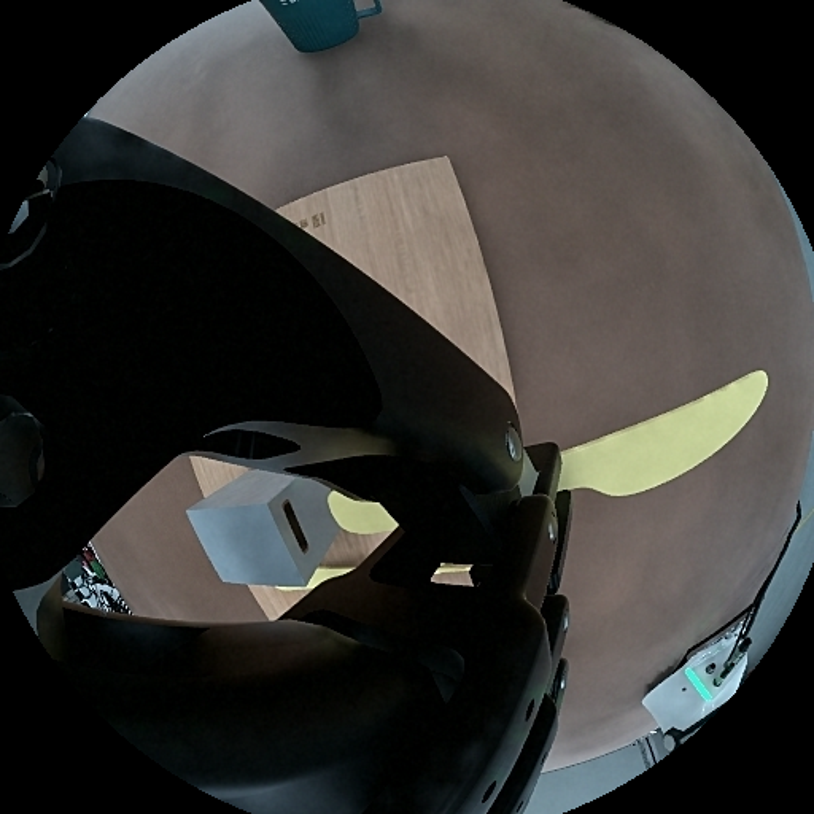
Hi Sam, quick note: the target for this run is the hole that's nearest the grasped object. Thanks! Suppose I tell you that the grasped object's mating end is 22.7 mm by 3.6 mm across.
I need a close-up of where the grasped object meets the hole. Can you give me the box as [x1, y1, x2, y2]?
[230, 400, 430, 600]
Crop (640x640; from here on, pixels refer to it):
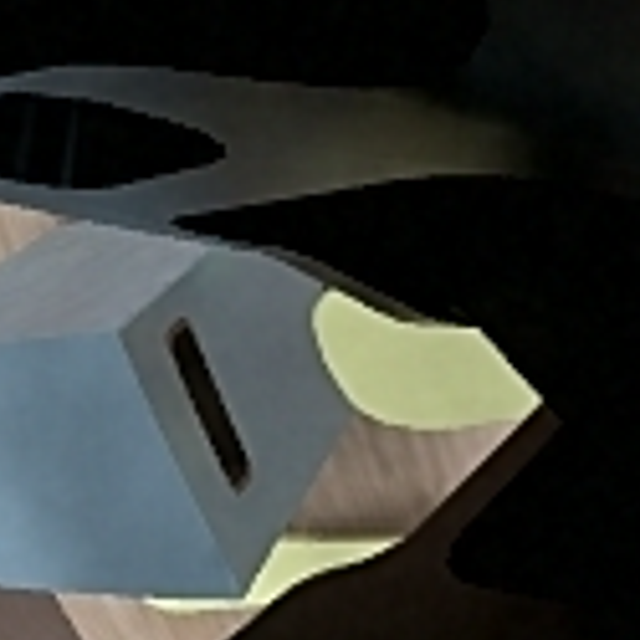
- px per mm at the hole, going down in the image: 6.6
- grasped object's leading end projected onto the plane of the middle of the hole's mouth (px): [174, 379]
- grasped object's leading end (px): [330, 361]
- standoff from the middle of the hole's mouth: 26 mm
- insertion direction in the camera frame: [-0.96, 0.23, 0.15]
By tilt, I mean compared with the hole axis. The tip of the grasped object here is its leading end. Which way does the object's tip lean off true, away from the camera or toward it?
Away
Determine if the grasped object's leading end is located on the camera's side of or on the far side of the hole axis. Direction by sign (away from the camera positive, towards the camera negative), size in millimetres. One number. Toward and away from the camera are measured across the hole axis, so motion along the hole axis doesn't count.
-8
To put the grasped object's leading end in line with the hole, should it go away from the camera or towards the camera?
away
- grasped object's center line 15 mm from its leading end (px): [420, 350]
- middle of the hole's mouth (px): [210, 408]
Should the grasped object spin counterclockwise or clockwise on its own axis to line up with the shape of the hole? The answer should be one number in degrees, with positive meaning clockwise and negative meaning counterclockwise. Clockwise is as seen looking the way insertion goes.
1
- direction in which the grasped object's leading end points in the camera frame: [-0.87, 0.29, 0.40]
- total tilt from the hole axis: 16°
